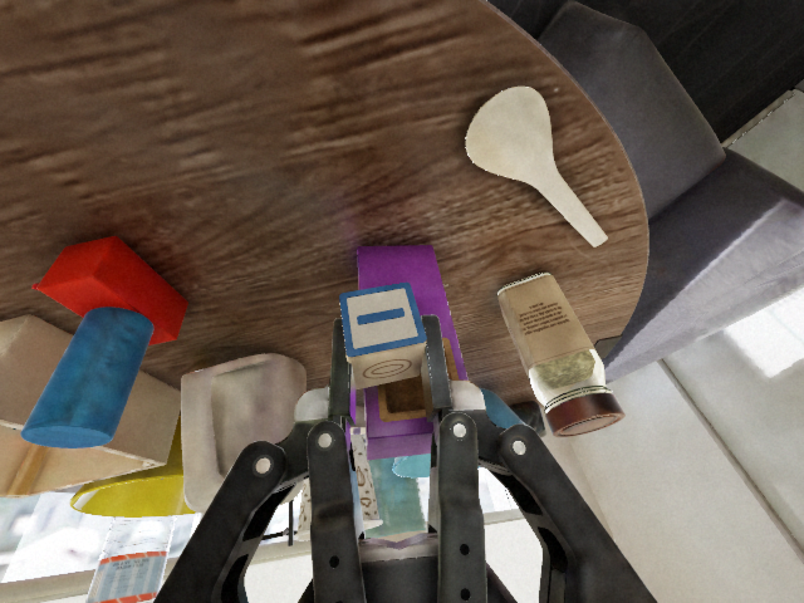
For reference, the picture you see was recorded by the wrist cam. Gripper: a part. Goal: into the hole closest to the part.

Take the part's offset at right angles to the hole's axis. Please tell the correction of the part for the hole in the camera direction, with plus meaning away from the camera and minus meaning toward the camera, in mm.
-5 mm

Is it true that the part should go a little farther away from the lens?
No

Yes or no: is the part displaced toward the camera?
No

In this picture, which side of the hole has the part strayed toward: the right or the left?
It has strayed toward the left.

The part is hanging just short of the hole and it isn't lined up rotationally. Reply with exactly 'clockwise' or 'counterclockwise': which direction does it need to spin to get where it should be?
clockwise

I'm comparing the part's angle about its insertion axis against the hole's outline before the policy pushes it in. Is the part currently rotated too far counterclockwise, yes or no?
Yes.

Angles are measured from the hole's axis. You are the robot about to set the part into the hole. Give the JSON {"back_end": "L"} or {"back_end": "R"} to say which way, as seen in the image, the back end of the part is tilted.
{"back_end": "L"}

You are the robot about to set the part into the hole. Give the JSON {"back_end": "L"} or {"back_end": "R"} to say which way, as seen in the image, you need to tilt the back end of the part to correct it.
{"back_end": "R"}

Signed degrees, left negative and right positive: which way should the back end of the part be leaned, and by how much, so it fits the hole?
+4.0°
